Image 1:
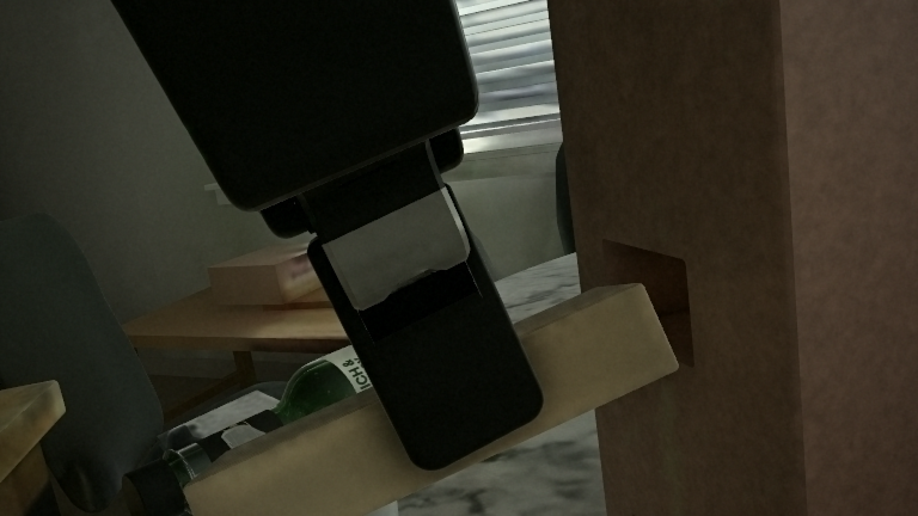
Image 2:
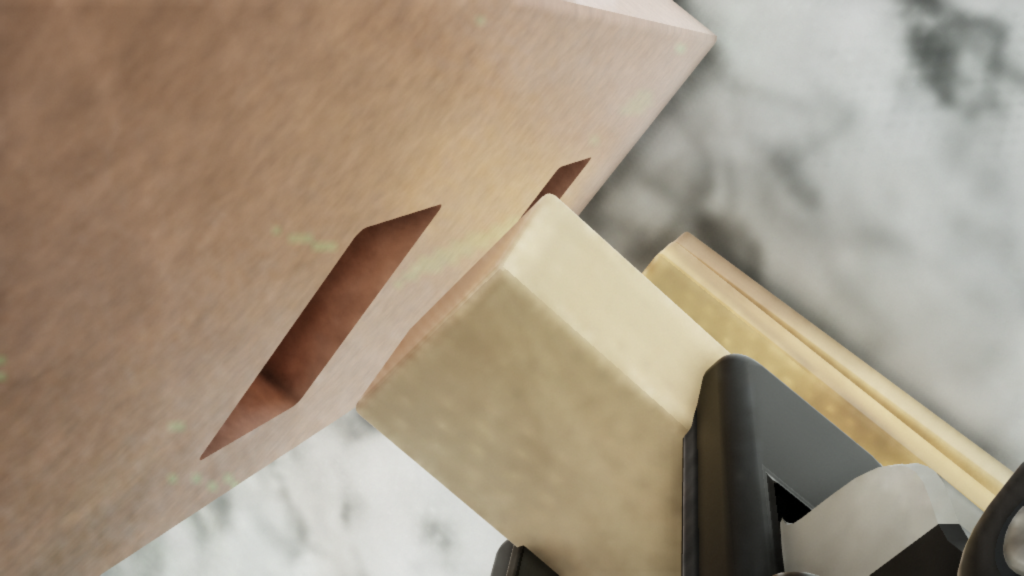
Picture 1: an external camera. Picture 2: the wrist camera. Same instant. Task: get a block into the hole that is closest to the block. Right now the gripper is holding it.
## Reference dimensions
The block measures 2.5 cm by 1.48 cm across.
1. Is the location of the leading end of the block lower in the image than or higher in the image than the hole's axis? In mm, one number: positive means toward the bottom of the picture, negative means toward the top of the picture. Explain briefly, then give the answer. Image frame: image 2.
Leading end at (448, 300), hole at (324, 328)
Gap along the axis ≈ 8.2 mm
Pushed straight in, it lands at (385, 245)
Its miss has a component of 102.5 px toward the top of the picture
Scale that way ≈ 10.26 px/mm
Offset = 102.5 / 10.26 = 10.0 mm
So: -10.0

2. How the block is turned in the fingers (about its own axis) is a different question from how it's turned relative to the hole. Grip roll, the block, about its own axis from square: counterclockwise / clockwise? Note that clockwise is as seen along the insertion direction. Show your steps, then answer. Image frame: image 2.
Across its leading end, its midline runs from (380, 368) to (527, 222)
Square in the fingers, that would run from (371, 381) to (534, 211)
So it's rolled about 12° counterclockwise
So: counterclockwise

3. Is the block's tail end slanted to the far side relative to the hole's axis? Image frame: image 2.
yes

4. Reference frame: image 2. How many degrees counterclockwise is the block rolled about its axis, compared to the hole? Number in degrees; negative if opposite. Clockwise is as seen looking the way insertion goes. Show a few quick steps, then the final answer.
Across its leading end, its midline runs from (380, 368) to (527, 222)
Matched to the hole, that would run from (369, 384) to (535, 208)
So it's rolled about 15° counterclockwise
So: +15

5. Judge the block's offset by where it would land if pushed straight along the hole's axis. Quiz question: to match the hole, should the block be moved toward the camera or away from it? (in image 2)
Away from it
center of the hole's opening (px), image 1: (644, 297)
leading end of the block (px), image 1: (635, 323)
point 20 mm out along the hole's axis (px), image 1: (547, 320)
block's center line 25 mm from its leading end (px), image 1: (503, 382)
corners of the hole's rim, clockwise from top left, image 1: (601, 238), (685, 259), (694, 369), (611, 327)
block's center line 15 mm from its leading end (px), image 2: (564, 401)
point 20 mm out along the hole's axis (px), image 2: (475, 462)
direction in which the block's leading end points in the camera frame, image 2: [-0.74, -0.66, -0.13]
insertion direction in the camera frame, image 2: [-0.75, -0.65, 0.12]
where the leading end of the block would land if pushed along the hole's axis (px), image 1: (677, 313)
